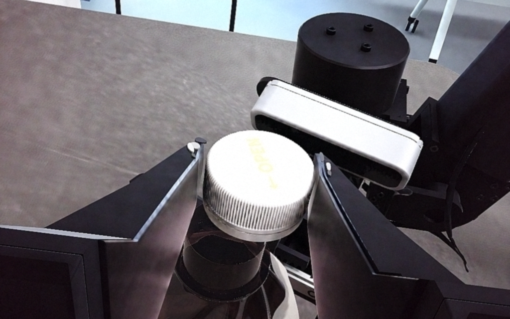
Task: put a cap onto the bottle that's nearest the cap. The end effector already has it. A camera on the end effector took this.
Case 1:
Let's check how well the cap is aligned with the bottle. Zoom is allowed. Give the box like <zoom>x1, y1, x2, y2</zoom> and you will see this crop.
<zoom>140, 109, 350, 319</zoom>
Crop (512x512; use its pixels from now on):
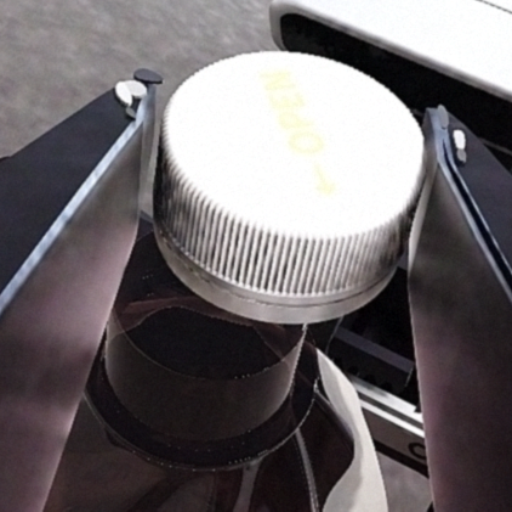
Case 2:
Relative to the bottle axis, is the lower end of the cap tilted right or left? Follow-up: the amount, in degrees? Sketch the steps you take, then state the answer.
Lower end at x=278, y=224
10 mm back along its center line: x=290, y=164
If it were straight, that would be at x=291, y=166
The difference has a component of 1.6 px left
At about 8.82 px/mm, that's 1.6 / 8.82 = 0.2 mm
Its upper end leans asin(0.2 / 10) = 1° that way, so its lower end points right
Answer: 1° right
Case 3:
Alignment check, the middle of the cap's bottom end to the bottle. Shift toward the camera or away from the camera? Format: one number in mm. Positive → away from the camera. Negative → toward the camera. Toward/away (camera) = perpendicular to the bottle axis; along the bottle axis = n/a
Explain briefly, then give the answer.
Lower end at x=278, y=224, bottle at x=211, y=293
Gap along the axis ≈ 9.3 mm
Pushed straight on, it lands at x=267, y=273
Its miss has a component of 30.3 px away from the camera
Scale that way ≈ 6.4 px/mm
Offset = 30.3 / 6.4 = 4.7 mm
Answer: -4.7
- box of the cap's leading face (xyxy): [152, 138, 401, 325]
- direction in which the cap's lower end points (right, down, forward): [-0.14, 0.74, 0.66]
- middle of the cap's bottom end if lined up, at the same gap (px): x=220, y=243
